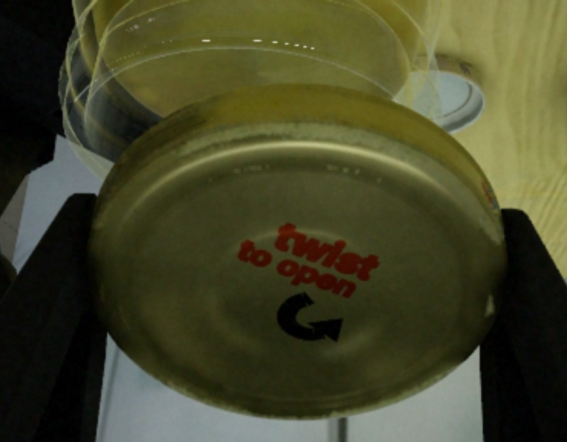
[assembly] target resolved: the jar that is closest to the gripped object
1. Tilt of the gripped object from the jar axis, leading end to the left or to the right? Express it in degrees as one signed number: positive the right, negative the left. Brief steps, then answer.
Leading end at (299, 257)
10 mm back along its center line: (297, 309)
If it were straight, that would be at (297, 326)
The difference has a component of 1.1 px to the left
At about 7.61 px/mm, that's 1.1 / 7.61 = 0.1 mm
Its rear end leans asin(0.1 / 10) = 1° that way, so its leading end points to the right
So: 1
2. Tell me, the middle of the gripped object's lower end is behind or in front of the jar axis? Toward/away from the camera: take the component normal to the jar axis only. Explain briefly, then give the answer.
Leading end at (299, 257), jar at (252, 153)
Gap along the axis ≈ 12.5 mm
Pushed straight on, it lands at (301, 177)
Its miss has a component of 21.8 px away from the viewer
Scale that way ≈ 3.45 px/mm
Offset = 21.8 / 3.45 = 6.3 mm
So: behind
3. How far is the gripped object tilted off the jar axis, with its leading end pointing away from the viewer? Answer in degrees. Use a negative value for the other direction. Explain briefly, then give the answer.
If it were straight, the gripped object would be seen about 67° from end-on
It's seen about 43° from end-on
Its rear end leans 67 - 43 = 24° toward the viewer, so its leading end points away from the viewer
So: 24
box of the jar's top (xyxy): [61, 36, 436, 230]
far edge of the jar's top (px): (253, 230)
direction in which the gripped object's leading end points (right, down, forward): [-0.01, -0.65, 0.76]
